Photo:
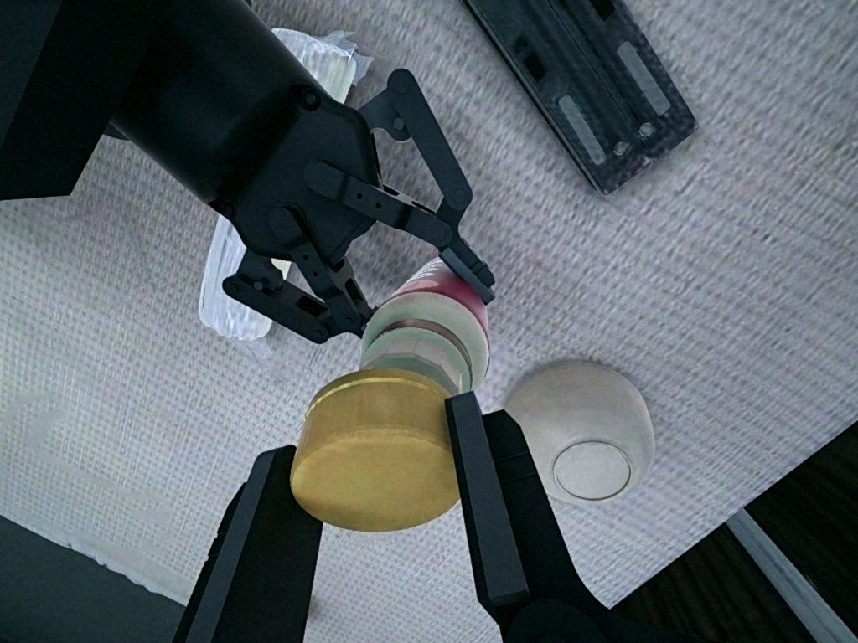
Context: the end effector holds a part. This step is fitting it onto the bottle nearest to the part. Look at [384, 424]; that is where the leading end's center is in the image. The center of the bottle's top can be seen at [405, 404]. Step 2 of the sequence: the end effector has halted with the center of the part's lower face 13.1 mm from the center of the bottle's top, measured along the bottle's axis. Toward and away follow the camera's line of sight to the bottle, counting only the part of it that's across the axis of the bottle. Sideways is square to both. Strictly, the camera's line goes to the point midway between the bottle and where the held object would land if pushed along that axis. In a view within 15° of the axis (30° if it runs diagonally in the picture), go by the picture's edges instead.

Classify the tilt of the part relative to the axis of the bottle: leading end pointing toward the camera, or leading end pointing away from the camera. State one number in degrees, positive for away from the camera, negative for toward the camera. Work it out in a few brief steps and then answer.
Leading end at [384, 424]
10 mm back along its center line: [382, 458]
If it were straight, that would be at [373, 450]
The difference has a component of 5.8 px away from the camera
At about 3.35 px/mm, that's 5.8 / 3.35 = 1.7 mm
Its tail end leans asin(1.7 / 10) = 10° that way, so its leading end points toward the camera
Answer: -10

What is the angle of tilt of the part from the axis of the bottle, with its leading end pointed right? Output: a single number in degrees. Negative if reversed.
-16
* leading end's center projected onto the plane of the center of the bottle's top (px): [395, 398]
